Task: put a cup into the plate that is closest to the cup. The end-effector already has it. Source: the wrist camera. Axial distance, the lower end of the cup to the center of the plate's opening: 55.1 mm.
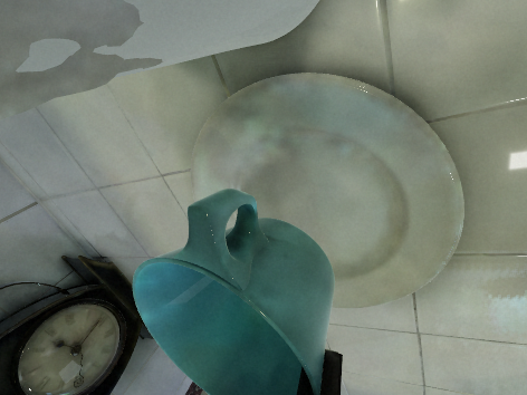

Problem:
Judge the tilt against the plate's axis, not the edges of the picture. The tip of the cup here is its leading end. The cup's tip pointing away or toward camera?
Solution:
away
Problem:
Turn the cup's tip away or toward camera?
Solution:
toward
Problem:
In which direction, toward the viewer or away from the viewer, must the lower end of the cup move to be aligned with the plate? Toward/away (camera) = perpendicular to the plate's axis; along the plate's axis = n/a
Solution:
away
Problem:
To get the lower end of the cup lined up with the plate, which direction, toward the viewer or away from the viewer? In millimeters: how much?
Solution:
away, 9.1 mm
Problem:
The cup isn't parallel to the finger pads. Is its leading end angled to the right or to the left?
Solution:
right
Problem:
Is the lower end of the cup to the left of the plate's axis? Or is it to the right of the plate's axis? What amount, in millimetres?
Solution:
left, 4.5 mm
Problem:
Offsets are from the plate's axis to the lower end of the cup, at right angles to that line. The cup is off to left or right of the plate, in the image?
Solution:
Left
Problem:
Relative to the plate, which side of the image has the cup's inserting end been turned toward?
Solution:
Right
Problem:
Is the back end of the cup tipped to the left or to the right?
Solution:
left
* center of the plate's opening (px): (308, 224)
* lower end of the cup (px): (283, 264)
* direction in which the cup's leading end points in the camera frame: [0.45, -0.47, 0.76]
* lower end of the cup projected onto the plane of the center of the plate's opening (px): (307, 214)
